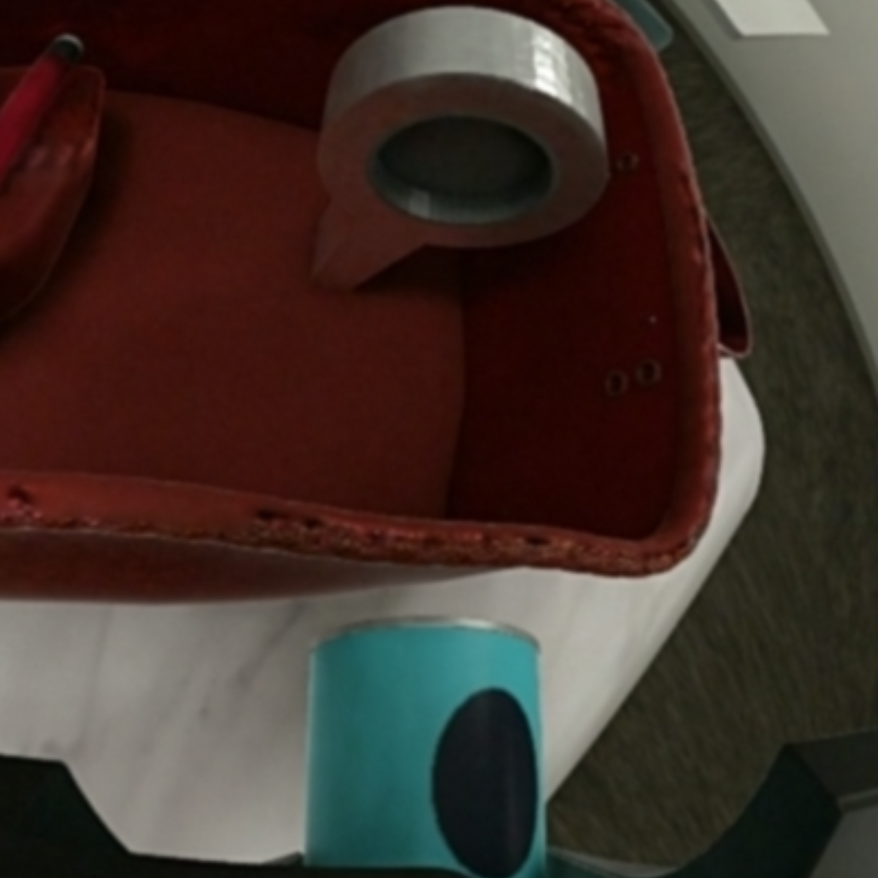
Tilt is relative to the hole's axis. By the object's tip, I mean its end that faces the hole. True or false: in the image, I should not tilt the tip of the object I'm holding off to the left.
True
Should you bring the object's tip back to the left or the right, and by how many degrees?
The right, 3°
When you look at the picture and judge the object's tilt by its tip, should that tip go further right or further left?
The tip should go further right.
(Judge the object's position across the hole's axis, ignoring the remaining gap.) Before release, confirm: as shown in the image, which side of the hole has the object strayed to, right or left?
Left
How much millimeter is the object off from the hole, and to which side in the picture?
5.9 mm to the left
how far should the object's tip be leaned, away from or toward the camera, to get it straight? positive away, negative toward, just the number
-21°
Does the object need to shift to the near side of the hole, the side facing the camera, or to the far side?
far
